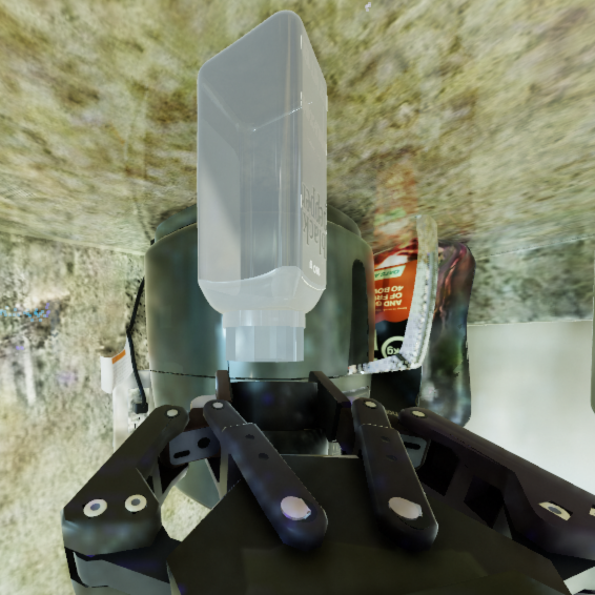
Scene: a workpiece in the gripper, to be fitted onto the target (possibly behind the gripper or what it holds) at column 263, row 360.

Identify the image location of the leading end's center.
(270, 382)
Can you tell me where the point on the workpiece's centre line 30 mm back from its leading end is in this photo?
(272, 440)
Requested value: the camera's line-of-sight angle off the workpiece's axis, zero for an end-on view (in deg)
87°
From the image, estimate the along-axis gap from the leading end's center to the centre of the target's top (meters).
0.0121 m
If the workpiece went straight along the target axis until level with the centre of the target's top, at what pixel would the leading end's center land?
(271, 360)
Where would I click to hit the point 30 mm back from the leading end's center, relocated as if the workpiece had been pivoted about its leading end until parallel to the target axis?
(270, 438)
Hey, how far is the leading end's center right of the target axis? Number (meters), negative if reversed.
0.0041
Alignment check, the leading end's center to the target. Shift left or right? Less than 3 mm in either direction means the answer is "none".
left
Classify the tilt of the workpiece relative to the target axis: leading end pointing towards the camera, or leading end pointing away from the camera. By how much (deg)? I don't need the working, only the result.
away, 10°
